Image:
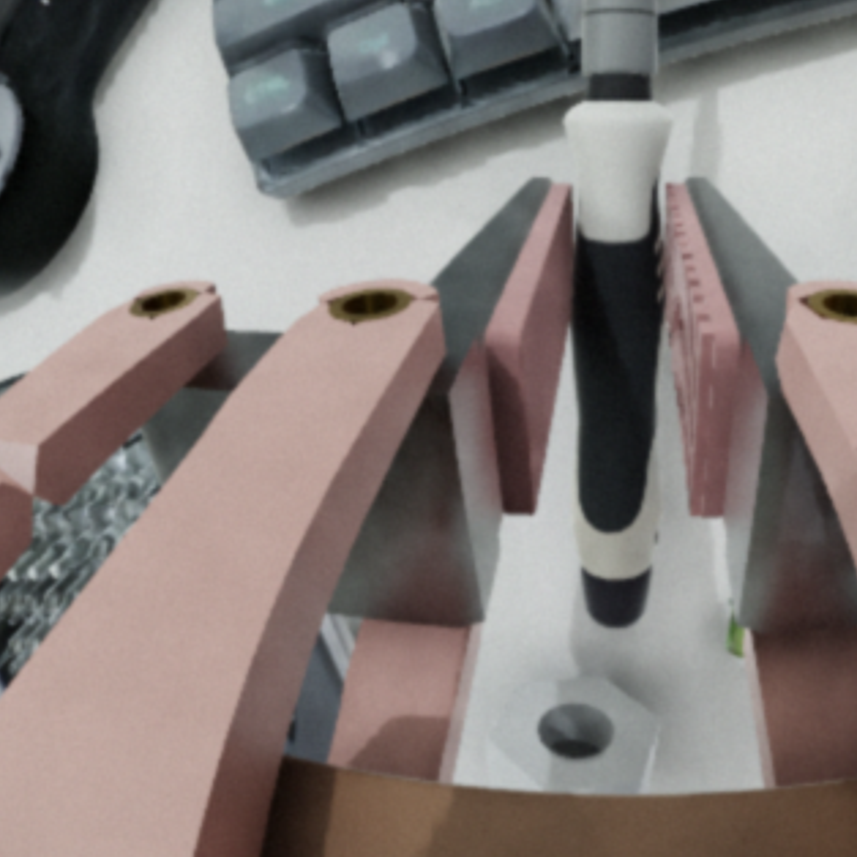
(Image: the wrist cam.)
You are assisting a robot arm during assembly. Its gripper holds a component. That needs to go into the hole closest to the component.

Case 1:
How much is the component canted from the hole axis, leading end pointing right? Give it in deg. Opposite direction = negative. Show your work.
Leading end at [615, 617]
50 mm back along its center line: [617, 381]
If it were straight, that would be at [640, 380]
The difference has a component of 22.2 px left
At about 6.12 px/mm, that's 22.2 / 6.12 = 3.6 mm
Its tail end leans asin(3.6 / 50) = 4° that way, so its leading end points right
Final answer: +4

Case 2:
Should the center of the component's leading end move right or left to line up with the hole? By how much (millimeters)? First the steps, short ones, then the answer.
Leading end at [615, 617], hole at [575, 730]
Gap along the axis ≈ 26.2 mm
Pushed straight in, it lands at [606, 705]
Its miss has a component of 27.7 px right
Scale that way ≈ 4.78 px/mm
Offset = 27.7 / 4.78 = 5.8 mm
Final answer: left, 5.8 mm

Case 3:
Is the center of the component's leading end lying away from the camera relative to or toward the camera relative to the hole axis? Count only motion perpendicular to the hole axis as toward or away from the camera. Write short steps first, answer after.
Leading end at [615, 617], hole at [575, 730]
Gap along the axis ≈ 26.2 mm
Pushed straight in, it lands at [606, 705]
Its miss has a component of 27.3 px away from the camera
Scale that way ≈ 3.33 px/mm
Offset = 27.3 / 3.33 = 8.2 mm
Final answer: away

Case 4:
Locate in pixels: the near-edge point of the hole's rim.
[572, 758]

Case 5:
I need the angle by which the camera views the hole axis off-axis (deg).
41°

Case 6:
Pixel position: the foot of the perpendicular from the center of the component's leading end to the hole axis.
[582, 641]
